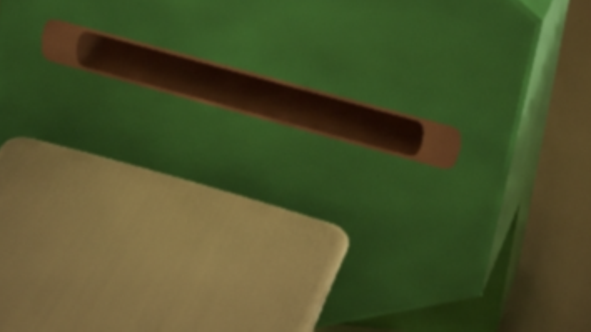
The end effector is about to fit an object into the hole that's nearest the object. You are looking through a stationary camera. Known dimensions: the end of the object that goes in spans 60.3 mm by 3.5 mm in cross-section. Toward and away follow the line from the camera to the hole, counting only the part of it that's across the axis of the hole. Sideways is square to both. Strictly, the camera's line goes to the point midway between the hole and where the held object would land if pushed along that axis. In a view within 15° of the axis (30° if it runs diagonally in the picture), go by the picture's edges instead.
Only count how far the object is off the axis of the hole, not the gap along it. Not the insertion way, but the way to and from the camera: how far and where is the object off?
3.2 mm too far from the camera

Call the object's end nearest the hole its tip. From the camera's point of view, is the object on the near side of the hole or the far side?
The far side.

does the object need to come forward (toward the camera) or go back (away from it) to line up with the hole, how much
forward, 3.2 mm

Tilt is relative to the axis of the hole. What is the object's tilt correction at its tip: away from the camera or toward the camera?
The tip needs 7.3° away from the camera.
